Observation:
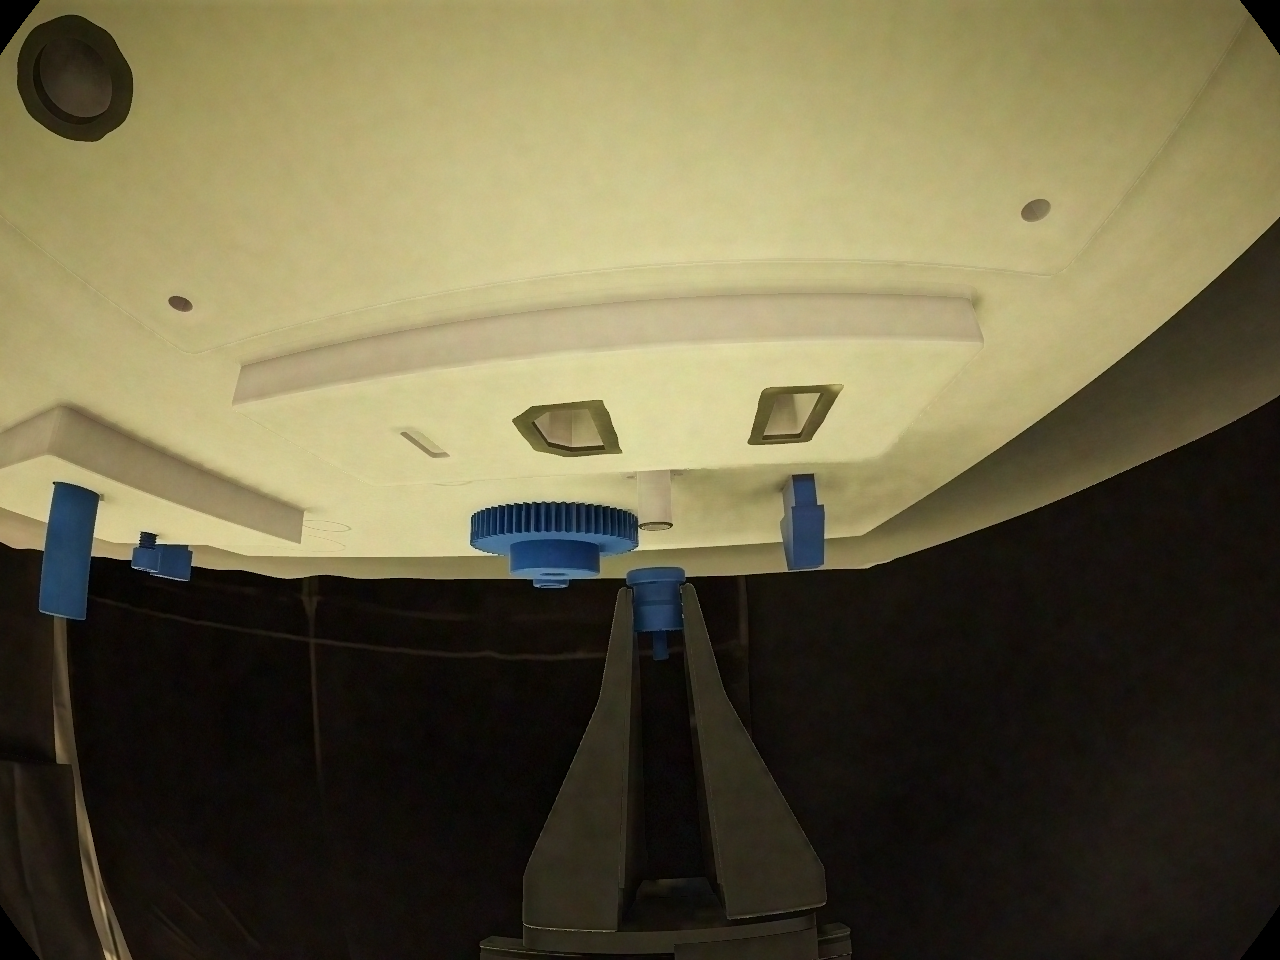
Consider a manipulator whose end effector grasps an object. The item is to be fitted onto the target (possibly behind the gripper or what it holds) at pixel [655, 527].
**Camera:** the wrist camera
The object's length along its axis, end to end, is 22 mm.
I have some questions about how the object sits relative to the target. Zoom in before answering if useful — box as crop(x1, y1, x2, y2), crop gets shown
crop(580, 480, 790, 690)
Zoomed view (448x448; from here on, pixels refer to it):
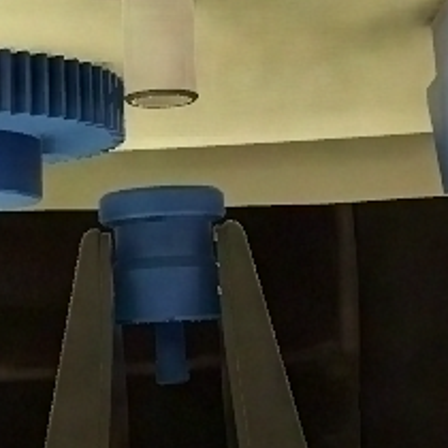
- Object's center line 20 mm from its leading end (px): (170, 362)
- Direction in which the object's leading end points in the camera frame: [-0.05, -0.95, 0.30]
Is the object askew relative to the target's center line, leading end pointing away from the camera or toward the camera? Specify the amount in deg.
Away, 0.7 degrees
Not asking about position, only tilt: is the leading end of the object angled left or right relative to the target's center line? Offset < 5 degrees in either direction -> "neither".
neither
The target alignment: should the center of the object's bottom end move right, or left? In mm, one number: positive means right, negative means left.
1
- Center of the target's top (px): (161, 101)
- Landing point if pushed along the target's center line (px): (157, 112)
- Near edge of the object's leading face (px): (160, 184)
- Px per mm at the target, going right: 8.8
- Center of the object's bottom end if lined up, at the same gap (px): (165, 186)
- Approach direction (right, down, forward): [-0.03, -0.96, 0.28]
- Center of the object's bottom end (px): (160, 193)
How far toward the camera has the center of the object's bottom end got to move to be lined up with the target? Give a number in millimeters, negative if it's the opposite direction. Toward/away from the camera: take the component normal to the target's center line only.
7
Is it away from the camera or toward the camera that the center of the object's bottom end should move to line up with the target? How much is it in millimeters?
Toward, 7 mm
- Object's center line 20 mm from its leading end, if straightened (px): (167, 362)
